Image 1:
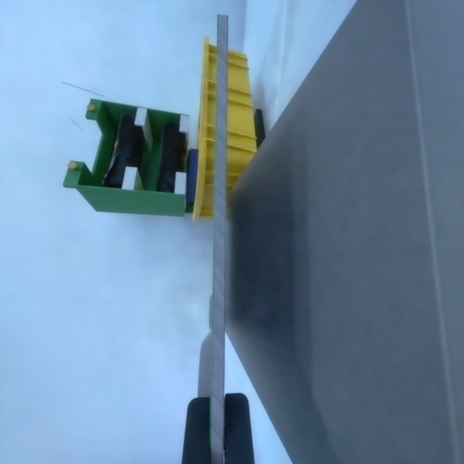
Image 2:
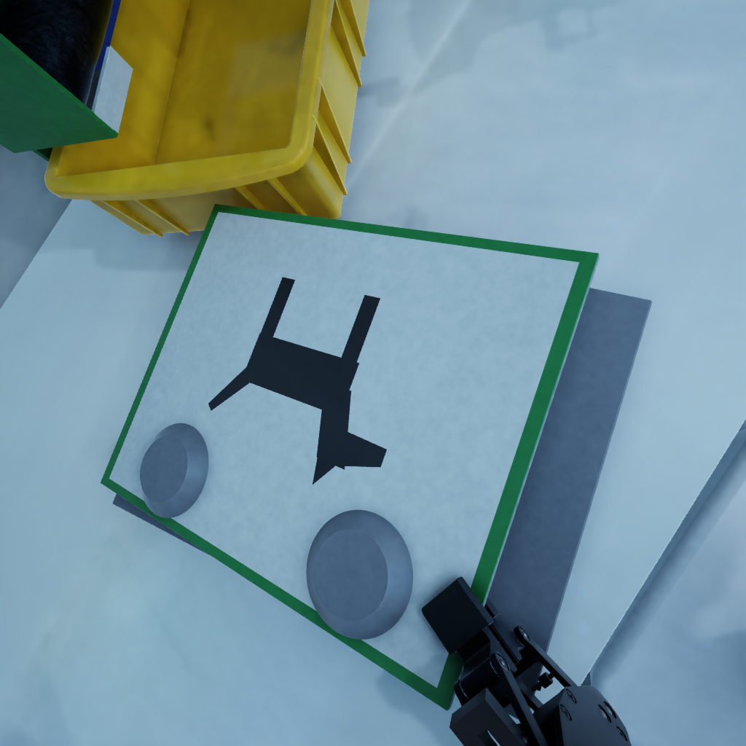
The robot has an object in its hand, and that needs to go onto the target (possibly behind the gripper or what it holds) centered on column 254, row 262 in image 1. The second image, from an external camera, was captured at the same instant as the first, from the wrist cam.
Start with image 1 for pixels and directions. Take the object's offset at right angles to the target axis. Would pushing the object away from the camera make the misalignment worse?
Yes

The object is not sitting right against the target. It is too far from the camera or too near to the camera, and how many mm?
Too far from the camera, by 14 mm.

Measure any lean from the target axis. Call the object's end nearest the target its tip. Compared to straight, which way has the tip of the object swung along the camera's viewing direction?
Toward the camera

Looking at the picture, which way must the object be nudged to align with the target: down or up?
Down
